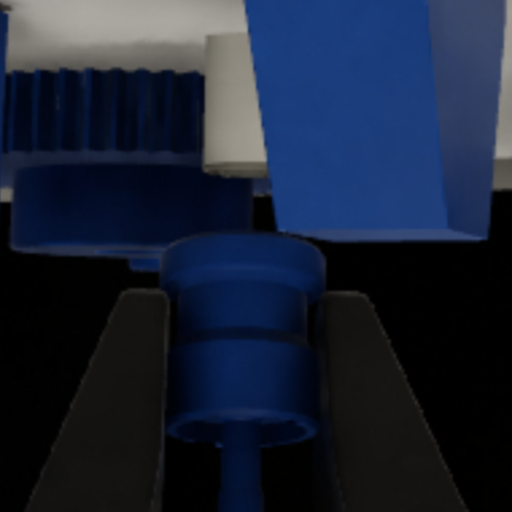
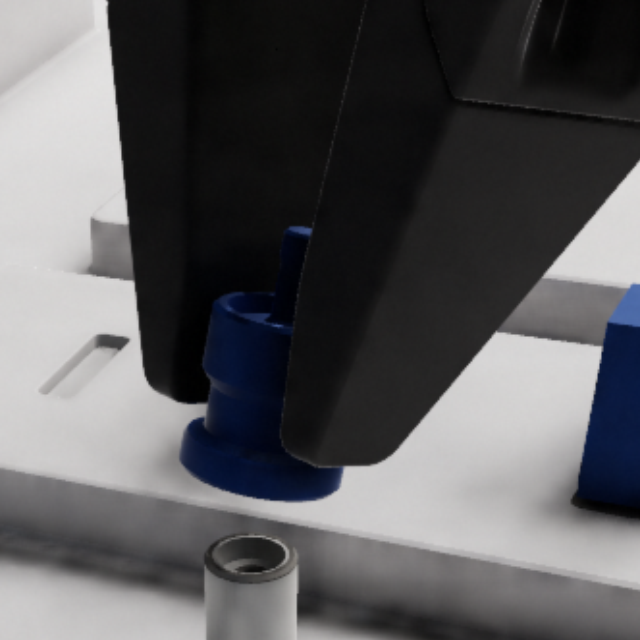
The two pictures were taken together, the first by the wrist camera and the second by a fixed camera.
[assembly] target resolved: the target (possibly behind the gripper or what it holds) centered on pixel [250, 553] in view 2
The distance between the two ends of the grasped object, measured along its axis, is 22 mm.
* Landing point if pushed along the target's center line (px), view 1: (243, 171)
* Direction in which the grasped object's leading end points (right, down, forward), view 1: [0.01, -0.87, 0.48]
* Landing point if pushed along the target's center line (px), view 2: (258, 545)
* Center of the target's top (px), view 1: (249, 173)

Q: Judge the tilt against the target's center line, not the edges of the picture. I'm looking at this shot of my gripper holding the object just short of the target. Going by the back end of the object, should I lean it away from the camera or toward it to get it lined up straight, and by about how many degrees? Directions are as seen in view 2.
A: Toward the camera, 11°

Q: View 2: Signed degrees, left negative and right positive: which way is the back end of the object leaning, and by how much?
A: +11°
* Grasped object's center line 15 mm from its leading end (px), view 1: (241, 430)
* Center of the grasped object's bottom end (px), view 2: (258, 474)

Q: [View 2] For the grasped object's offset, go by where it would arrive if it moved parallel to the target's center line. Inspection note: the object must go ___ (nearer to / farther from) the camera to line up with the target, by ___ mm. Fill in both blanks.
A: Nearer to, 1 mm

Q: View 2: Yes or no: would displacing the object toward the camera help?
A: Yes
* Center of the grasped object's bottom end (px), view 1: (242, 255)
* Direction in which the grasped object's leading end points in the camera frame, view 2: [-0.12, 0.93, 0.36]
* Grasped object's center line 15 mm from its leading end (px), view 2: (289, 313)

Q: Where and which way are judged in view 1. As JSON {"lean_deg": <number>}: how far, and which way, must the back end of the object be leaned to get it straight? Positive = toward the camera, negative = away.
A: {"lean_deg": -15}
